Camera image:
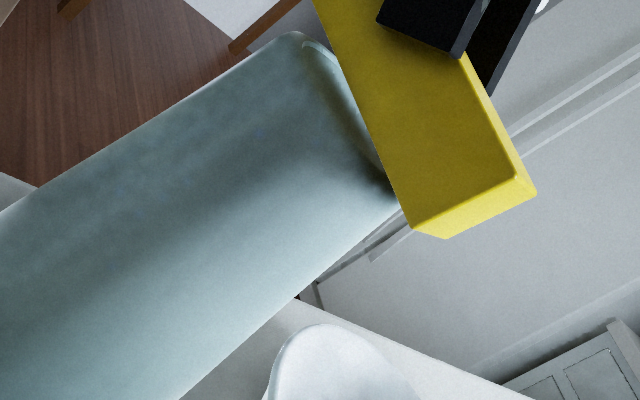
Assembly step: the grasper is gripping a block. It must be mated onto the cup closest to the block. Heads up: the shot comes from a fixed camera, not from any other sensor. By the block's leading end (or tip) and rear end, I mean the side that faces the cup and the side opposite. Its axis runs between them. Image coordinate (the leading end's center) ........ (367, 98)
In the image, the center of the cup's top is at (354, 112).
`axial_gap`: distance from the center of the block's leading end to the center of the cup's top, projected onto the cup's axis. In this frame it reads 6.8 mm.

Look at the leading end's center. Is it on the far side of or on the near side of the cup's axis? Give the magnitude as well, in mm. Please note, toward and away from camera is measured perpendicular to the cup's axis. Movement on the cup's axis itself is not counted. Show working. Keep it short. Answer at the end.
Leading end at (367, 98), cup at (354, 112)
Gap along the axis ≈ 6.8 mm
Pushed straight on, it lands at (347, 113)
Its miss has a component of 6.0 px to the near side
Scale that way ≈ 0.87 px/mm
Offset = 6.0 / 0.87 = 6.9 mm
Final answer: 6.9 mm to the near side
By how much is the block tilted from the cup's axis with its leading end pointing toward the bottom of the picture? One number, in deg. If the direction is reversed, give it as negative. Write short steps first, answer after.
Leading end at (367, 98)
20 mm back along its center line: (433, 58)
If it were straight, that would be at (429, 52)
The difference has a component of 8.0 px toward the bottom of the picture
At about 3.92 px/mm, that's 8.0 / 3.92 = 2.0 mm
Its rear end leans asin(2.0 / 20) = 6° that way, so its leading end points toward the top of the picture
Final answer: -6
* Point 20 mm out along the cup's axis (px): (412, 69)
